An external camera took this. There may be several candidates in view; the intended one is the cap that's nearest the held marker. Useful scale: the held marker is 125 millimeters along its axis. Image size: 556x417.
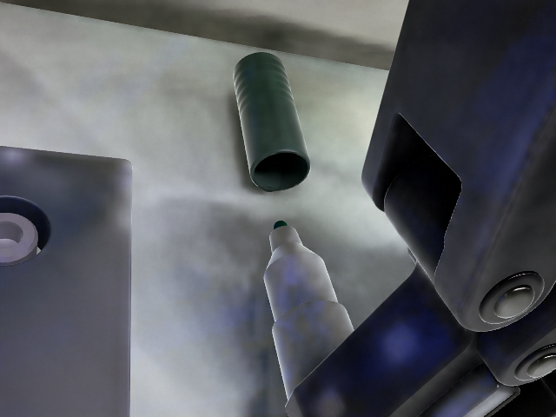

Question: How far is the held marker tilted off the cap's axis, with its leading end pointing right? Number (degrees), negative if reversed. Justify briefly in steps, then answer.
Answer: Leading end at [279, 222]
30 mm back along its center line: [309, 321]
If it were straight, that would be at [300, 328]
The difference has a component of 9.7 px right
At about 4.45 px/mm, that's 9.7 / 4.45 = 2.2 mm
Its rear end leans asin(2.2 / 30) = 4° that way, so its leading end points left
Answer: -4

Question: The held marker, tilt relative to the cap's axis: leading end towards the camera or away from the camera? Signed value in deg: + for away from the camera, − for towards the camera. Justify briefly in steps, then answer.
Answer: If it were straight, the held marker would be seen about 54° from end-on
It's seen about 50° from end-on
Its rear end leans 54 - 50 = 4° towards the camera, so its leading end points away from the camera
Answer: +4

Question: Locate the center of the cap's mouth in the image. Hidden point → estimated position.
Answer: [280, 171]

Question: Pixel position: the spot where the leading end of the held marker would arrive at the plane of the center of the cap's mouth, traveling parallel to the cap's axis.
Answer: [269, 173]
